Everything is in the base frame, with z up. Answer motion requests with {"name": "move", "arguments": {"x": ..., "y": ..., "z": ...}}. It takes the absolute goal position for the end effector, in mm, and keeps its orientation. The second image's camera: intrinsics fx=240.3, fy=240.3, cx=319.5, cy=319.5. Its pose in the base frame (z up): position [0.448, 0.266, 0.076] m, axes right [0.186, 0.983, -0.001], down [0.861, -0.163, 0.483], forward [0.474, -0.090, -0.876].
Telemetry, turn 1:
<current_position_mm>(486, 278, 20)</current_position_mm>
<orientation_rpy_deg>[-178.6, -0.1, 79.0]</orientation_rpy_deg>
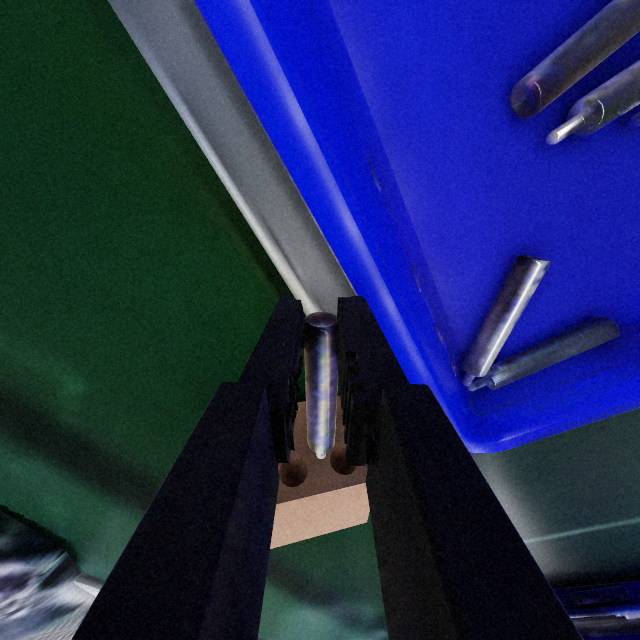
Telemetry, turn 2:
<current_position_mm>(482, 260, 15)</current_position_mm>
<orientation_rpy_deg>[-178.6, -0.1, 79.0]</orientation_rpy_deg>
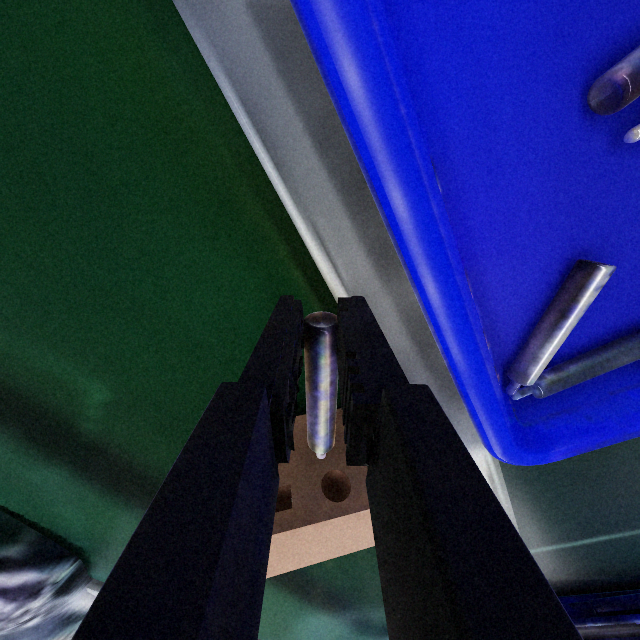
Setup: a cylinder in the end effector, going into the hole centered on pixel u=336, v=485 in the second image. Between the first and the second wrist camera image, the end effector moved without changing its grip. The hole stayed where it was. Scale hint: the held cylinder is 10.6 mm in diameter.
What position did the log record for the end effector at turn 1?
(486, 278, 20)

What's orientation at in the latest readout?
[-178.6, -0.1, 79.0]

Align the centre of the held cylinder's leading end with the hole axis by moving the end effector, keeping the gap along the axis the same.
{"name": "move", "arguments": {"x": 483, "y": 267, "z": 19}}

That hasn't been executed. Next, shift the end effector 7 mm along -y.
{"name": "move", "arguments": {"x": 482, "y": 253, "z": 15}}
